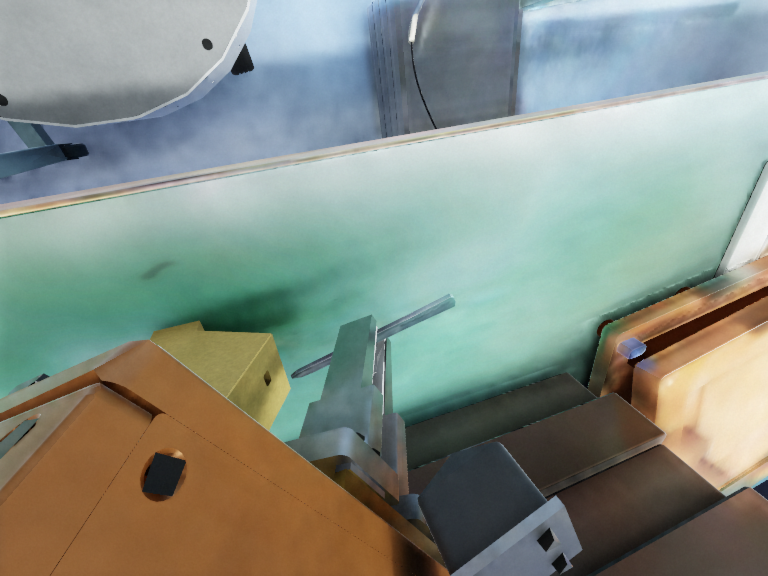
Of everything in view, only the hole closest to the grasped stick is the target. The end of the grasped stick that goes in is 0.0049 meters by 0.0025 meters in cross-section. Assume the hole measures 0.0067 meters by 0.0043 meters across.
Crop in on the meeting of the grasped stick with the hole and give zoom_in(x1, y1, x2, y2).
zoom_in(230, 320, 340, 430)
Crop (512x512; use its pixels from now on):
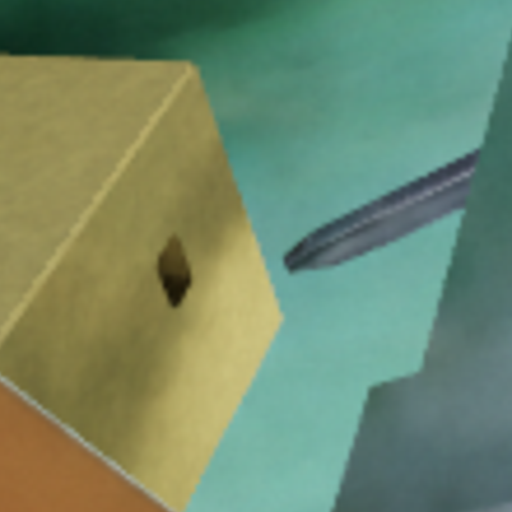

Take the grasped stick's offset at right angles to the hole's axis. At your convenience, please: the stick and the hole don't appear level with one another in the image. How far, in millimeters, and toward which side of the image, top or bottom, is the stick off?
Toward the top, 1.3 mm

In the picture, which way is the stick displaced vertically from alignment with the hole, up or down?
Up

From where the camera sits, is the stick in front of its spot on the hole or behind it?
behind

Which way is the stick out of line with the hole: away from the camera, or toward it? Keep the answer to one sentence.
It is out of line away from the camera.

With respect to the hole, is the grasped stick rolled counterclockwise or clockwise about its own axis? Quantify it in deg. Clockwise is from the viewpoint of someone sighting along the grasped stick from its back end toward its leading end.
Unclear from this view: somewhere between 12 degrees clockwise and 29 degrees counterclockwise. A closer look or another angle would help.

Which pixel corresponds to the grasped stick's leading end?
(288, 264)

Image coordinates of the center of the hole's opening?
(174, 271)

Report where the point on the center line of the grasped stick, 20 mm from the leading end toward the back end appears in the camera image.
(464, 179)

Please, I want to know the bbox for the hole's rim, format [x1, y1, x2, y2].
[154, 229, 194, 314]

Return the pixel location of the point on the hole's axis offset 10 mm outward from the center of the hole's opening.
(272, 278)

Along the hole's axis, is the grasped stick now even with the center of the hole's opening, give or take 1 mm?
No

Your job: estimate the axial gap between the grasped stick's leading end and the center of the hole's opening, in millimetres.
8.1 mm

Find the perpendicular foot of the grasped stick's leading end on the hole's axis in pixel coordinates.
(253, 277)

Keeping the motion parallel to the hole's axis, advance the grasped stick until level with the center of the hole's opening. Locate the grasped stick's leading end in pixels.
(212, 259)
